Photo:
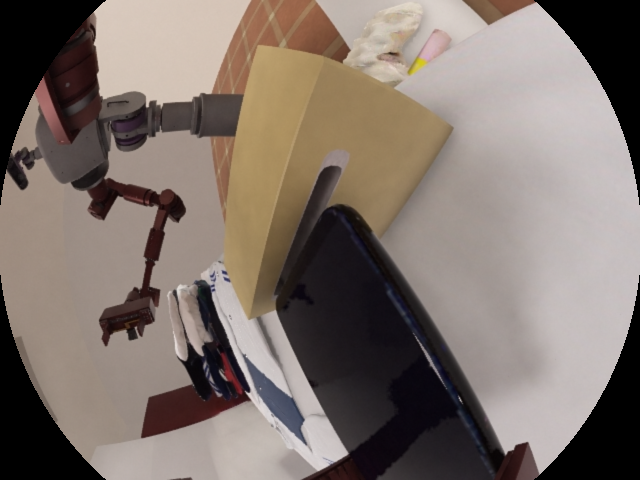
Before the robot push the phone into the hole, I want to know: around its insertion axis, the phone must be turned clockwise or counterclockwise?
Counterclockwise

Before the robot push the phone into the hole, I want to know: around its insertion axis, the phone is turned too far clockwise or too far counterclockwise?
Too far clockwise

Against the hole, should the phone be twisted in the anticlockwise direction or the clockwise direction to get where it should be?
anticlockwise

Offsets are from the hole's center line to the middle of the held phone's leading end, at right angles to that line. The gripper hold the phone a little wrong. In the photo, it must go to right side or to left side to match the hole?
Right side

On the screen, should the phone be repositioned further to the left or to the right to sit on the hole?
It should be repositioned further to the right.

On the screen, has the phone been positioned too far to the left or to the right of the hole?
It has been positioned too far to the left.

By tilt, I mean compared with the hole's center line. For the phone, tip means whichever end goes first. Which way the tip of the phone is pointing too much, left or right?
It points too much to the right.

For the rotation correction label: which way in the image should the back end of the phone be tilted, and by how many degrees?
Right, 6°

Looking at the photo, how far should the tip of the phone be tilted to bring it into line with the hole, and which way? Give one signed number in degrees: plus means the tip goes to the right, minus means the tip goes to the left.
-6°

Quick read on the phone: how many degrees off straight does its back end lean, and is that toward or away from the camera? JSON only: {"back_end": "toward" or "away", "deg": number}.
{"back_end": "toward", "deg": 2}

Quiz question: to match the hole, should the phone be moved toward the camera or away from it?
Toward it
